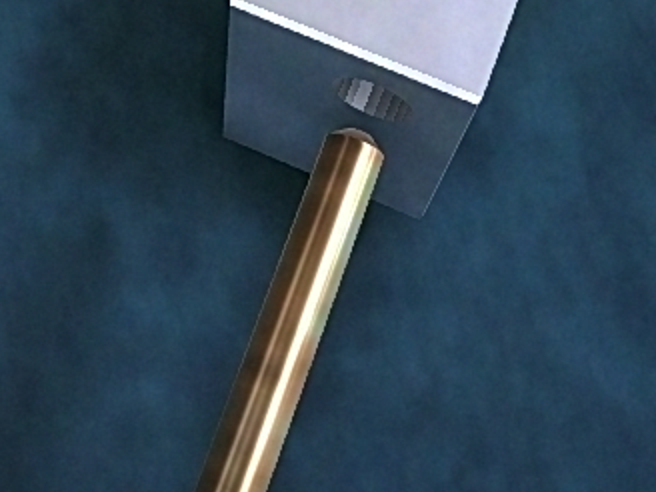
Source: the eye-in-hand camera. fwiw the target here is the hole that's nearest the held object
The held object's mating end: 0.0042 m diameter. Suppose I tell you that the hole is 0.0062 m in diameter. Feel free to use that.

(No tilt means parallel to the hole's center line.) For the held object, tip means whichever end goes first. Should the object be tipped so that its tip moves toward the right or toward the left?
Its tip should move toward the right.
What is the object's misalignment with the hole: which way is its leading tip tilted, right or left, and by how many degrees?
Left, 2 degrees
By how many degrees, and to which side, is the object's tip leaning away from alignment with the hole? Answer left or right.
2 degrees, left
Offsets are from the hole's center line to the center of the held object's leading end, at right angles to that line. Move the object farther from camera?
Yes
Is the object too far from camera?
No
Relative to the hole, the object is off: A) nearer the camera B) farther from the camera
A
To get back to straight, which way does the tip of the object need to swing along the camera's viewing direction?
Away from the camera
